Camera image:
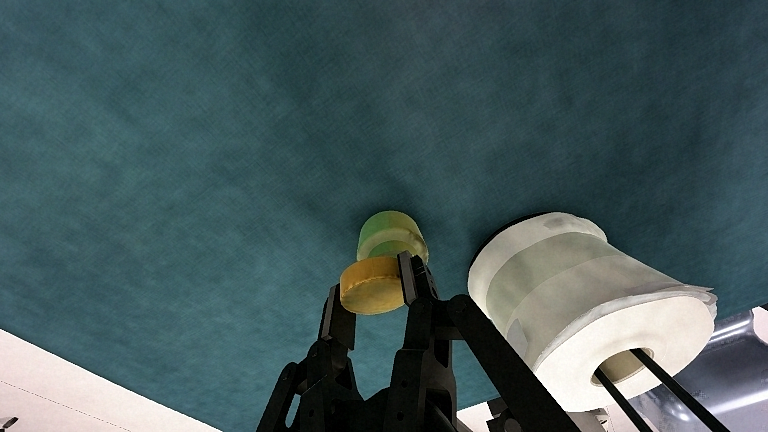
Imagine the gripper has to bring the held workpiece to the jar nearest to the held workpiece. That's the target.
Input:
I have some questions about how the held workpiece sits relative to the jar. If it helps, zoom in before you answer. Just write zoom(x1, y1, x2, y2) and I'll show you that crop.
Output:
zoom(240, 170, 430, 360)
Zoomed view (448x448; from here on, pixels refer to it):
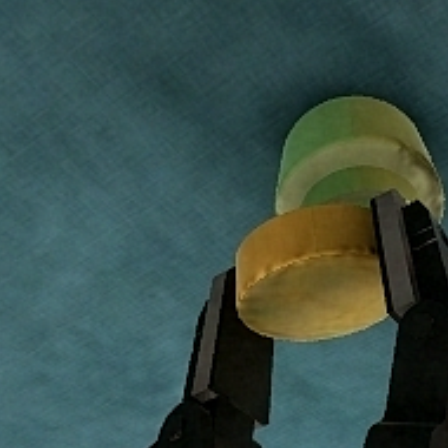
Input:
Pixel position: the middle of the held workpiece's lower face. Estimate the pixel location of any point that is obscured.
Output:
(319, 253)
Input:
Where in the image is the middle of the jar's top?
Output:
(364, 245)
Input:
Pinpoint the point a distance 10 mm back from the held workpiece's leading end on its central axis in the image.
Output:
(324, 285)
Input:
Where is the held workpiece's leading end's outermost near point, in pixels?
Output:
(315, 204)
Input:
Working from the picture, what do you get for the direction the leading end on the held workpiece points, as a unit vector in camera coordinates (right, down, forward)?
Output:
[-0.16, -0.68, 0.71]
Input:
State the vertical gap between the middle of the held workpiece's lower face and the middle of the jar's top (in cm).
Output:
1.1 cm
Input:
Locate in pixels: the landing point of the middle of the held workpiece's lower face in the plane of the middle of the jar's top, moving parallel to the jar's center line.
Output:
(318, 227)
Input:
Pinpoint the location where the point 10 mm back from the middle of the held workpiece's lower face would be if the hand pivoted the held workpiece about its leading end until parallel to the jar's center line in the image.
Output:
(319, 278)
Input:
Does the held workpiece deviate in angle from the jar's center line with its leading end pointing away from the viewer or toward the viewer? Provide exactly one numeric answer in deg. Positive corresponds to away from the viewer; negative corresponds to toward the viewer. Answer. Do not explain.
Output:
-18
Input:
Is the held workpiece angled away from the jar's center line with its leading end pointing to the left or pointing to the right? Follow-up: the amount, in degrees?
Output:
left, 6°
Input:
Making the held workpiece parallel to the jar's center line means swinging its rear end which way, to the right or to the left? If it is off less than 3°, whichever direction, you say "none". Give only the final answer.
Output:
left
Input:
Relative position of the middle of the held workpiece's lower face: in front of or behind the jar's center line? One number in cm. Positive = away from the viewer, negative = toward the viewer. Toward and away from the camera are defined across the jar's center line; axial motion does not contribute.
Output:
-0.8
